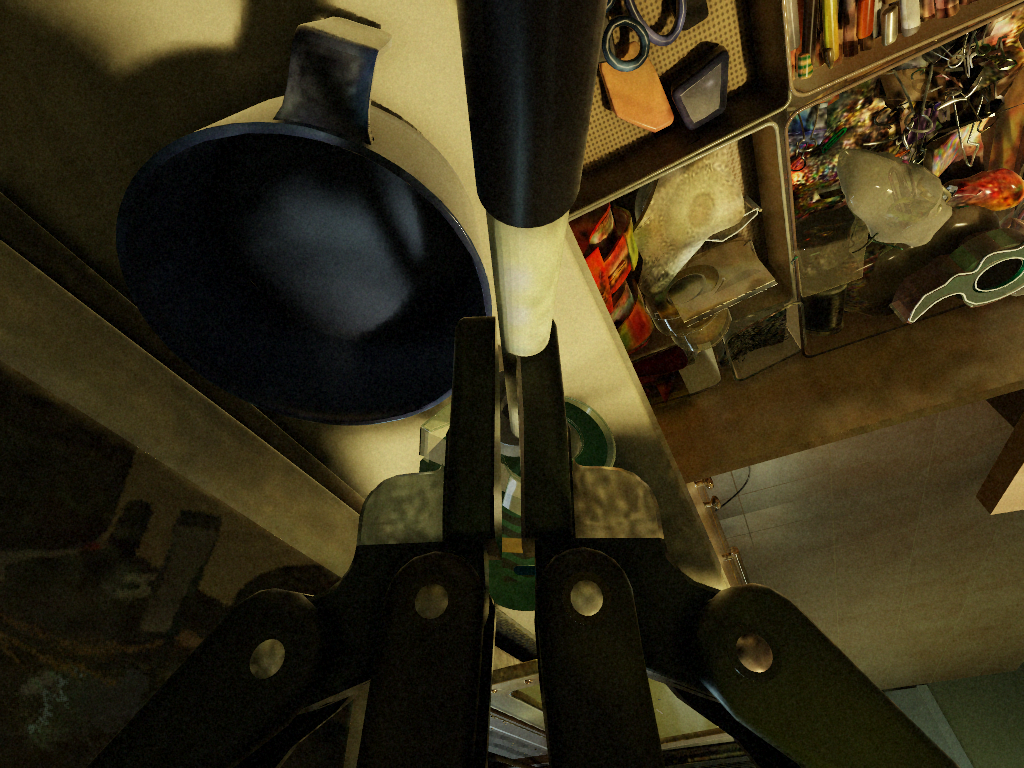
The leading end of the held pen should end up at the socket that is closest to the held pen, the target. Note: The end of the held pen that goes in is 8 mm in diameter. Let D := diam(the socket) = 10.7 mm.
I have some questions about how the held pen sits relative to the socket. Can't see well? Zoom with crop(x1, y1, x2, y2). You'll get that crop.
crop(440, 370, 580, 510)
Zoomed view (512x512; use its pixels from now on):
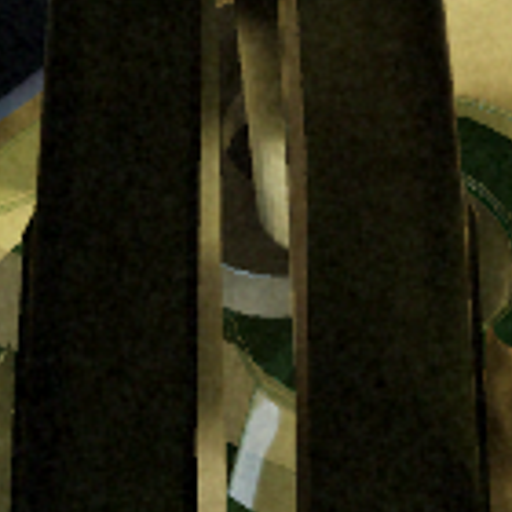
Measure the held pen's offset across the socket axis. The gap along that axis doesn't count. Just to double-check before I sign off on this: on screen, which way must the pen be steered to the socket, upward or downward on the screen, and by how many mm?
Upward, 8.3 mm
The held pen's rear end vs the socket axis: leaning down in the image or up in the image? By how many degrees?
Hard to tell from this view: somewhere between 14 degrees up and 37 degrees down. I'd look again from closer, or from another side.
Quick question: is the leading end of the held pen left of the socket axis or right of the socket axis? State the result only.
Right
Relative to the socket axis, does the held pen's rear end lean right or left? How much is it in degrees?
Can't tell exactly from this view: somewhere between 41 degrees left and 11 degrees right. A closer look or another angle would help.
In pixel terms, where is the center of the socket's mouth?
x=280, y=131
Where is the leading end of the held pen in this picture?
x=303, y=208
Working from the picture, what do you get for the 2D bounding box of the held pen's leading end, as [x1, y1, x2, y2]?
[257, 163, 349, 253]
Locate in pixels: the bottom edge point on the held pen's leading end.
x=303, y=253
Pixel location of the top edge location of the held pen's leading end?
x=303, y=163
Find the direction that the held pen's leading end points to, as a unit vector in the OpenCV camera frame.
[0.02, 0.27, 0.96]
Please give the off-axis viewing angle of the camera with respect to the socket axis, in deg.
11 degrees
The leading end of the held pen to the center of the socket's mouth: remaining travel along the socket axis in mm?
Unclear when looking along the axis: roughly 1 to 19 mm. A side view would help.
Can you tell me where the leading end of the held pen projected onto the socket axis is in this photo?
x=282, y=115
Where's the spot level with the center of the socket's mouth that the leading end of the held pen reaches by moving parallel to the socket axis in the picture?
x=300, y=220
